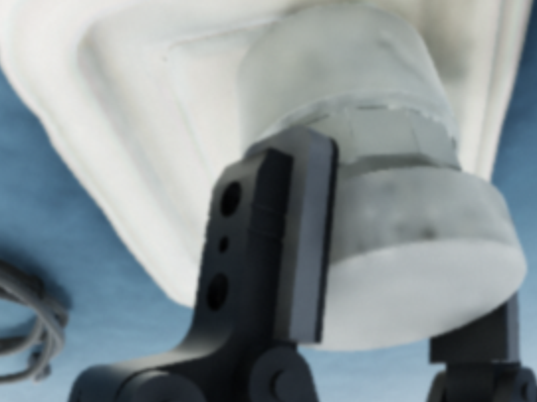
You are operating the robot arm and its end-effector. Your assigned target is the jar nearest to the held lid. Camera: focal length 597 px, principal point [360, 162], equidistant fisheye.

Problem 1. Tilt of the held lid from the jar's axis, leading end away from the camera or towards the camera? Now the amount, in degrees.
Towards, 1 deg

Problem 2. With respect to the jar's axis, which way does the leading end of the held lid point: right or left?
Right
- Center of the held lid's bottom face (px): [384, 239]
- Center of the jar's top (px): [367, 220]
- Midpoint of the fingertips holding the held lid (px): [392, 197]
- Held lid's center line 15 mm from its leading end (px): [398, 303]
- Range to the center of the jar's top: 13.0 cm
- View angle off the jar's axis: 60 deg
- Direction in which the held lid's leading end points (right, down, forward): [-0.18, -0.80, 0.57]
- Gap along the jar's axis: 5.2 mm
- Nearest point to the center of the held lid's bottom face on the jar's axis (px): [372, 241]
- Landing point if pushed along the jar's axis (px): [378, 218]
